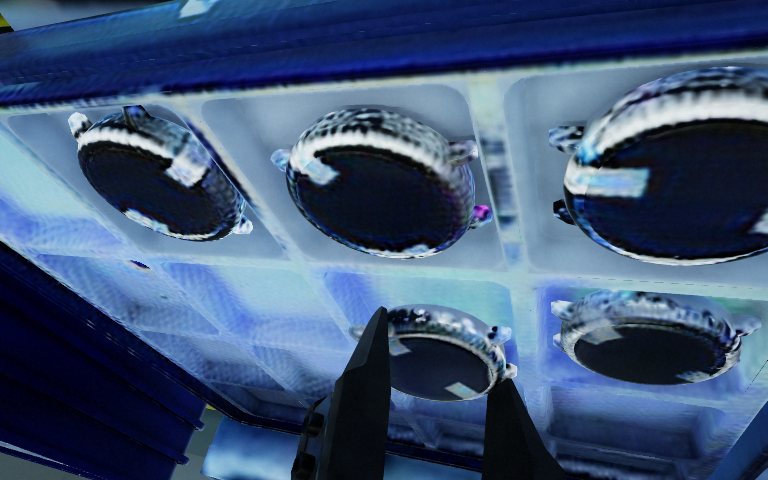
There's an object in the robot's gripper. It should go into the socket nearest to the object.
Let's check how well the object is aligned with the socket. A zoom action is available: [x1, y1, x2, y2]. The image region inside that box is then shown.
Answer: [230, 90, 620, 480]
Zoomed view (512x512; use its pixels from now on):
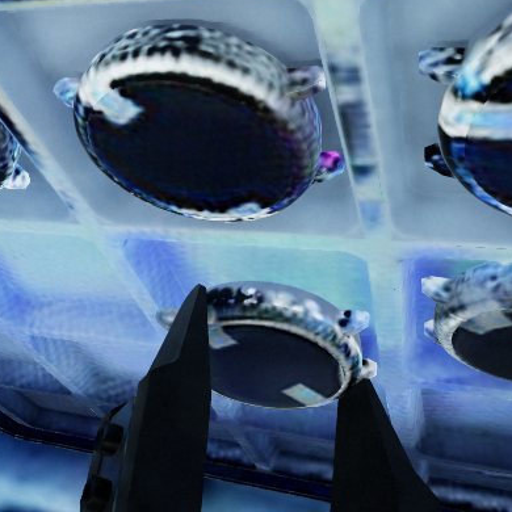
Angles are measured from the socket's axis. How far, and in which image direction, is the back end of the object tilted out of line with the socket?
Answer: 3.4° to the right
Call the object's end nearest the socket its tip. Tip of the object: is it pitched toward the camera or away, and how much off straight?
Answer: Away, 8.3°
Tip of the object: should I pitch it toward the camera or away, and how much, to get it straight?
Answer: Toward, 8.3°
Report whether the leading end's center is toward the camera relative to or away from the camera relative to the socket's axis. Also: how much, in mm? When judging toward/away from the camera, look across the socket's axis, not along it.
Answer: 1 mm toward
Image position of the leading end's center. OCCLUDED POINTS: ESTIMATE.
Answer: [268, 326]
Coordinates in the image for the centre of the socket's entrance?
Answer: [257, 311]
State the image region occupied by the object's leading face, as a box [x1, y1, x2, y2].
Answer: [186, 275, 354, 369]
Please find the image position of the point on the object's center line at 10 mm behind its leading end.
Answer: [263, 362]
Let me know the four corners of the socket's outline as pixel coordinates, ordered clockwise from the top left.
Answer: [109, 236], [367, 254], [383, 375], [184, 349]
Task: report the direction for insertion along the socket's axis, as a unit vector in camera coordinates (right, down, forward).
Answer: [0.25, -0.80, 0.55]
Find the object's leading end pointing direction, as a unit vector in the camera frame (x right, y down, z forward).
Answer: [0.18, -0.72, 0.67]
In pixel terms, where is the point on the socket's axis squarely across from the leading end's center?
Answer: [254, 324]
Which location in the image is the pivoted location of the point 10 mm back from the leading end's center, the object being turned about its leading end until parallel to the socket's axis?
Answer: [260, 364]
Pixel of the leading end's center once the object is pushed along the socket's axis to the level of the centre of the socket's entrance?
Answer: [271, 313]
